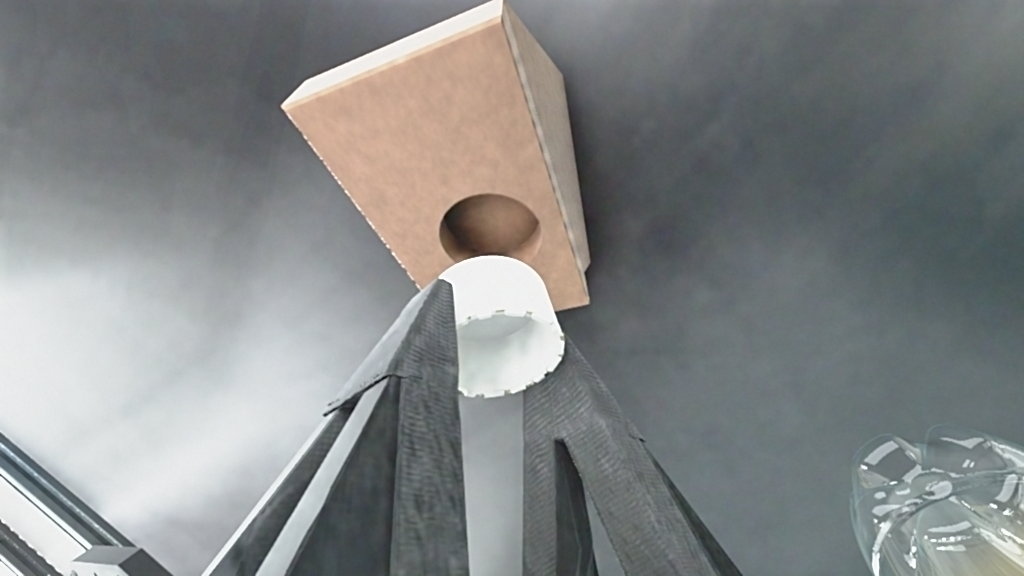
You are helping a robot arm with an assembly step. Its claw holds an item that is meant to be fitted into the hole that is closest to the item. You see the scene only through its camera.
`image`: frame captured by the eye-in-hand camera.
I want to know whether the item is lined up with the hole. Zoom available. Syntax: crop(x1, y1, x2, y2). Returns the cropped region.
crop(360, 100, 650, 390)
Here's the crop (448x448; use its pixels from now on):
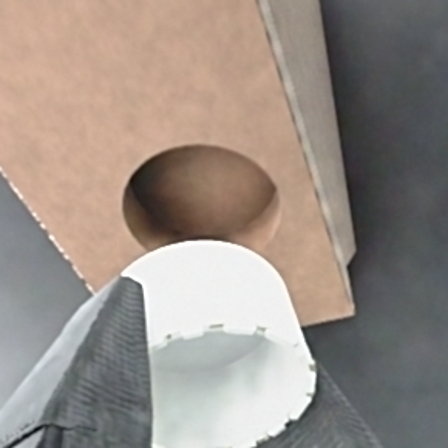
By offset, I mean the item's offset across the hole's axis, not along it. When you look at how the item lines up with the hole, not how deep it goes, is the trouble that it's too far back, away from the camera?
No
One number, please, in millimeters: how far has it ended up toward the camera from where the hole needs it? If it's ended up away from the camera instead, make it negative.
+1.9 mm
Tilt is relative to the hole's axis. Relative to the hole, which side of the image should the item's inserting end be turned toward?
Right
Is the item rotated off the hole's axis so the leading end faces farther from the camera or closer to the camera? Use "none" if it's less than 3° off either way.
farther
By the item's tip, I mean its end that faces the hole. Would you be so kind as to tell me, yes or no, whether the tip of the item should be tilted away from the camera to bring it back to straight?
No
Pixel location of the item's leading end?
[195, 309]
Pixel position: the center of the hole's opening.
[201, 212]
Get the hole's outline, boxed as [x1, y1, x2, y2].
[121, 144, 280, 268]
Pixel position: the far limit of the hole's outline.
[198, 268]
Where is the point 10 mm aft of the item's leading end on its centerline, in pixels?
[203, 356]
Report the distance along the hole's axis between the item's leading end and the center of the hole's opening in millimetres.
27.2 mm
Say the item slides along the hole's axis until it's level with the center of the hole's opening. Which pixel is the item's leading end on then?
[201, 204]
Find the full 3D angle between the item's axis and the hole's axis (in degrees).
10
